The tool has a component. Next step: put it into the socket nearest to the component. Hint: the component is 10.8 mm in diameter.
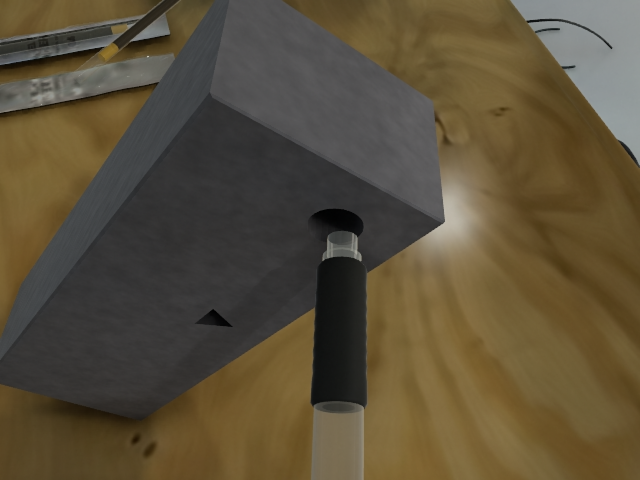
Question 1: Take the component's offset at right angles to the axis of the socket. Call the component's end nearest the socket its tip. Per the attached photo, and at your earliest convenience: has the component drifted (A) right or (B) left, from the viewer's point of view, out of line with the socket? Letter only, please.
A
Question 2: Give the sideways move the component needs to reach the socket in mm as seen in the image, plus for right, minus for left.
-1.7 mm
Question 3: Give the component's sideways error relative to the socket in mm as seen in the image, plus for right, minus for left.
+1.7 mm
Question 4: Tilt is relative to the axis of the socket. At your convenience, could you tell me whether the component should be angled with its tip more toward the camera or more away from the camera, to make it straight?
Away
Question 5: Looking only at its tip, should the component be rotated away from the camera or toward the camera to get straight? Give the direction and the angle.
Away from the camera, 8°
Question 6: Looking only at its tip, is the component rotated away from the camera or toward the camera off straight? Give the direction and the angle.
Toward the camera, 8°
